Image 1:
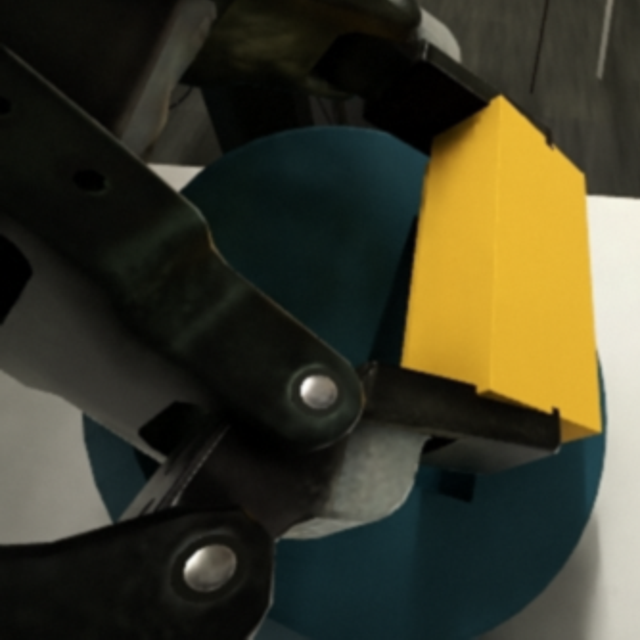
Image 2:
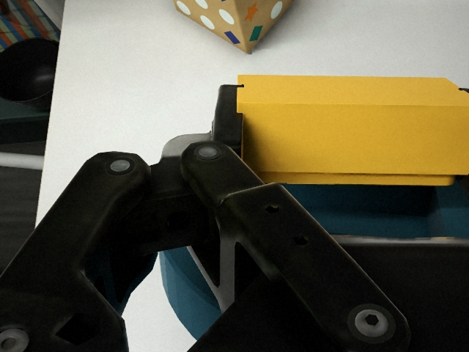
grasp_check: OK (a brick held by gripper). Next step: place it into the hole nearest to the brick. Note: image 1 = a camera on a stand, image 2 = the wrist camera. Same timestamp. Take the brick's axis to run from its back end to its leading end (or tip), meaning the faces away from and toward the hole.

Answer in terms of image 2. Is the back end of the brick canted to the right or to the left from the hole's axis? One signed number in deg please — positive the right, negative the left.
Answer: -1
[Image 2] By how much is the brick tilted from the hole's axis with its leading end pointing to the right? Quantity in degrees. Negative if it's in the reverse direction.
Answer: 1
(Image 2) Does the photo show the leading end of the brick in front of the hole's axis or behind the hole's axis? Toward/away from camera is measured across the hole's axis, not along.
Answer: In front
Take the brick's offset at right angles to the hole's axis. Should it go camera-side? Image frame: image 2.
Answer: No.
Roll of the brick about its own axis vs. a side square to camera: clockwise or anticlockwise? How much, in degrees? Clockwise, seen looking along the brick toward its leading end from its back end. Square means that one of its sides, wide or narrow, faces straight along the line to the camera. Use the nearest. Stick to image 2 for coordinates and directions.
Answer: Anticlockwise, 12°
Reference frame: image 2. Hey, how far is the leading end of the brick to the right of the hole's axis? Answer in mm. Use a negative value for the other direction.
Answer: -0.4
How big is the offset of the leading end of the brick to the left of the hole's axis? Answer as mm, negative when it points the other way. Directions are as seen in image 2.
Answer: 0.4
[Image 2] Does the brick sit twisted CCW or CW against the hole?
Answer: It sits twisted 9° CCW.
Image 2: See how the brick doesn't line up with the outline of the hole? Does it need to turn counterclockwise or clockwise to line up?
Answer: clockwise
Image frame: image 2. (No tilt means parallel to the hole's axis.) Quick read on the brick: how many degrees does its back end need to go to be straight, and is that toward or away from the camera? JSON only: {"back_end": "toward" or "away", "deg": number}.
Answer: {"back_end": "toward", "deg": 10}
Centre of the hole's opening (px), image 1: [440, 347]
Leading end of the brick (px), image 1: [459, 292]
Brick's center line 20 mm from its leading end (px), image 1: [533, 262]
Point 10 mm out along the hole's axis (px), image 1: [466, 333]
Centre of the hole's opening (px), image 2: [340, 202]
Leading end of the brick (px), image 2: [343, 167]
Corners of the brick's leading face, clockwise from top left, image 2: [244, 150], [427, 152], [457, 186], [245, 183]
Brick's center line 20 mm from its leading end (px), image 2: [349, 102]
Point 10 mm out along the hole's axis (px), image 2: [343, 177]
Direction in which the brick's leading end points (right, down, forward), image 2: [-0.01, 0.92, 0.39]
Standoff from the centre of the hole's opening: 20.4 mm
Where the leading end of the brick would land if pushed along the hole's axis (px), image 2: [336, 221]
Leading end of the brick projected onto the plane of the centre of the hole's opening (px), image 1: [404, 326]
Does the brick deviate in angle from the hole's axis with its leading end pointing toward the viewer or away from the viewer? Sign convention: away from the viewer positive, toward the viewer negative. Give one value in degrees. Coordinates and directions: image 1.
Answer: -7
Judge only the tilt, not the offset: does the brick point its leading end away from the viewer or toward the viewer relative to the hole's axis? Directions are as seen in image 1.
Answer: Toward
